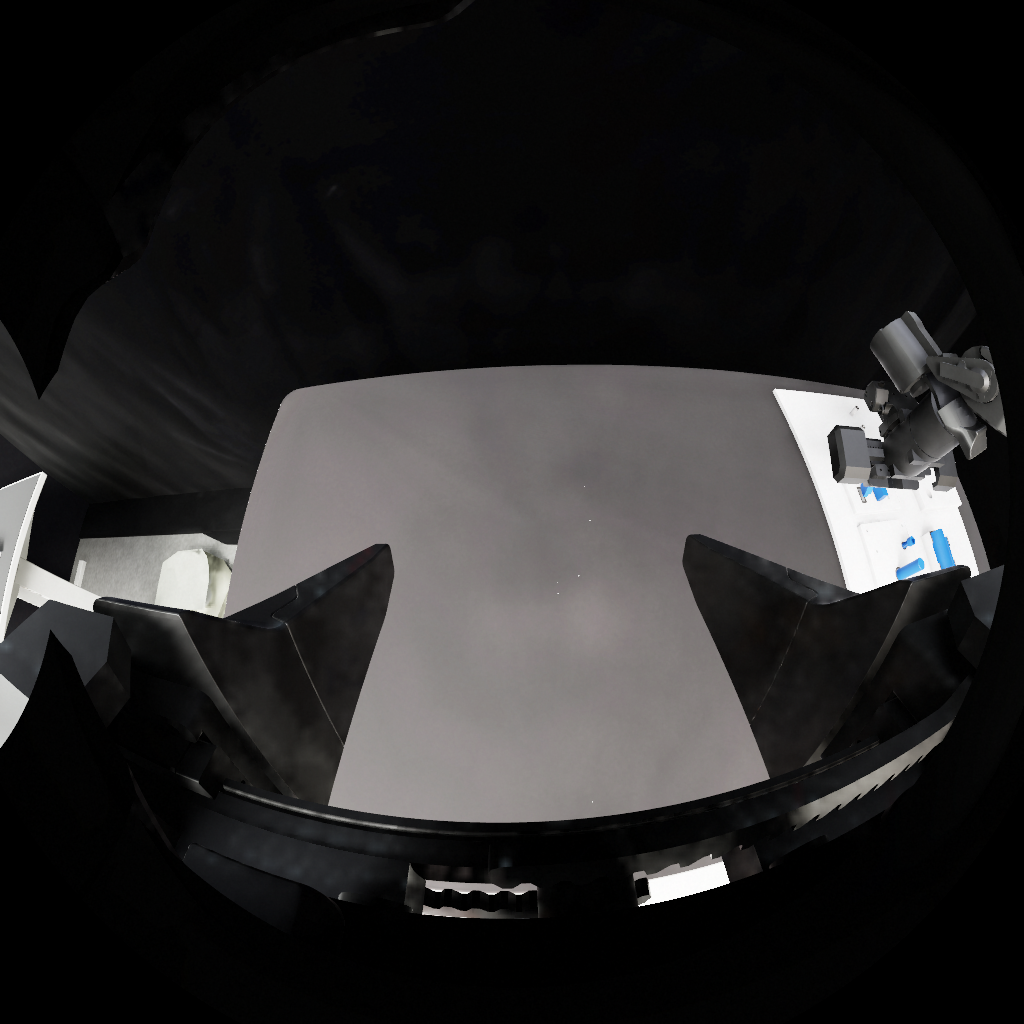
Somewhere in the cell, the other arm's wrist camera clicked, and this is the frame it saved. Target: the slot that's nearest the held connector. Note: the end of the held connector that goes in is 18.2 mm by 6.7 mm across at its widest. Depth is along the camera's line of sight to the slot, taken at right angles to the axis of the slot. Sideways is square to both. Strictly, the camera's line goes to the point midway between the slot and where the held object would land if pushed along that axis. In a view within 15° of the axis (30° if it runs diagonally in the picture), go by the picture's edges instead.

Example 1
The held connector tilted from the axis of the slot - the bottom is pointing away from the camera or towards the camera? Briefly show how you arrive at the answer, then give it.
If it were straight, the held connector would be seen about 55° from end-on
It's seen about 43° from end-on
Its rear end leans 55 - 43 = 12° towards the camera, so its bottom points away from the camera
Answer: Away
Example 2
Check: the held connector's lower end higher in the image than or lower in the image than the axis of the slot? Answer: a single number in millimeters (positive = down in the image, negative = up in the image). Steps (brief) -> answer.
Bottom at (863, 491), slot at (861, 494)
Gap along the axis ≈ 5.2 mm
Pushed straight in, it lands at (861, 493)
Its miss has a component of 1.8 px up in the image
Scale that way ≈ 0.72 px/mm
Offset = 1.8 / 0.72 = 2.5 mm
Answer: -2.5
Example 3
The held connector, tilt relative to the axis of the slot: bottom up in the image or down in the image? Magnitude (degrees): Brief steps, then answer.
Bottom at (863, 491)
10 mm back along its center line: (866, 487)
If it were straight, that would be at (867, 487)
The difference has a component of 1.3 px up in the image
At about 0.74 px/mm, that's 1.3 / 0.74 = 1.8 mm
Its rear end leans asin(1.8 / 10) = 10° that way, so its bottom points down in the image
Answer: 10° down
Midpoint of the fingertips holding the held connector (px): (867, 483)
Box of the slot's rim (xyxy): [857, 488, 865, 501]
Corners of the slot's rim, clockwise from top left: (857, 488), (860, 488), (865, 501), (862, 501)
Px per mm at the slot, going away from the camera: 0.4
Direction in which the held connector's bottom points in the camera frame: [0.29, 0.49, 0.82]
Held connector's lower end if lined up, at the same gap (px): (864, 493)
